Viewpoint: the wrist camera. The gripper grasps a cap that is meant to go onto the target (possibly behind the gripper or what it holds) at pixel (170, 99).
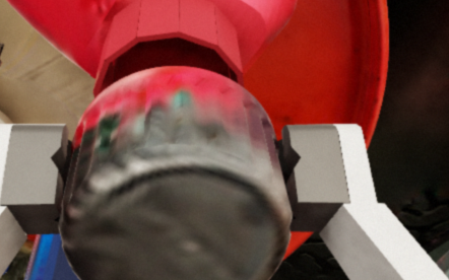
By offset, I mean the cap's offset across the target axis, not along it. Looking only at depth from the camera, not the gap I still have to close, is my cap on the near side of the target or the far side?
It's on the near side.
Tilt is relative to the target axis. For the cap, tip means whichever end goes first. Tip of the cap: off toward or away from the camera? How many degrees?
Away, 7°
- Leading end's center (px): (175, 158)
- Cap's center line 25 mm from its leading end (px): (176, 237)
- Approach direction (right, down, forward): [-0.02, -0.59, 0.81]
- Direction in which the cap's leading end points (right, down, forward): [-0.04, -0.48, 0.88]
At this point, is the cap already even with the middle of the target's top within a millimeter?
No
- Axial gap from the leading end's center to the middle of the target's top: 23 mm
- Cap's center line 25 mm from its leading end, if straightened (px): (174, 250)
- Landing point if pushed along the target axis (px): (176, 97)
